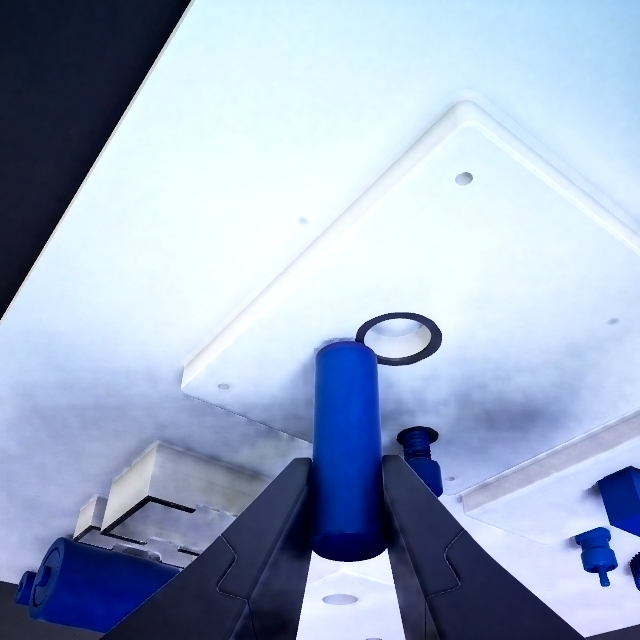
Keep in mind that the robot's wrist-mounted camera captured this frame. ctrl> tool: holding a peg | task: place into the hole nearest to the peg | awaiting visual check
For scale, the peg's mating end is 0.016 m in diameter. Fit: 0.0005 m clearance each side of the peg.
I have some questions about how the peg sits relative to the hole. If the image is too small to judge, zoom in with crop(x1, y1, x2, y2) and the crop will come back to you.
crop(200, 280, 560, 640)
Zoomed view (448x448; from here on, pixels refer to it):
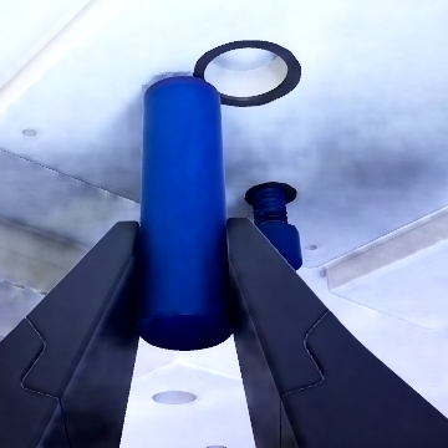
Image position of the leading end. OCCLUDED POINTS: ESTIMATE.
(181, 98)
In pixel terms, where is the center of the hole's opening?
(245, 75)
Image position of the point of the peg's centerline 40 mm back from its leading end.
(186, 280)
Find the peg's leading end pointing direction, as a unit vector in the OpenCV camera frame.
[0.01, -0.75, 0.66]
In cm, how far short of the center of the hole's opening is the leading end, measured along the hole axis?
0.25 cm
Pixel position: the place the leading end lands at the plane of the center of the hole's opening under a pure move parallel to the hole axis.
(181, 89)
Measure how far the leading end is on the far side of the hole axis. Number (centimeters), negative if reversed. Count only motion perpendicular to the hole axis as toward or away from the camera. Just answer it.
0.37
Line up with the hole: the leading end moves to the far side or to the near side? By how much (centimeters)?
Near side, 0.37 cm
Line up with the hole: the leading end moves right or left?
Right
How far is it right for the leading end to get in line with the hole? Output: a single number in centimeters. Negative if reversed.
1.34
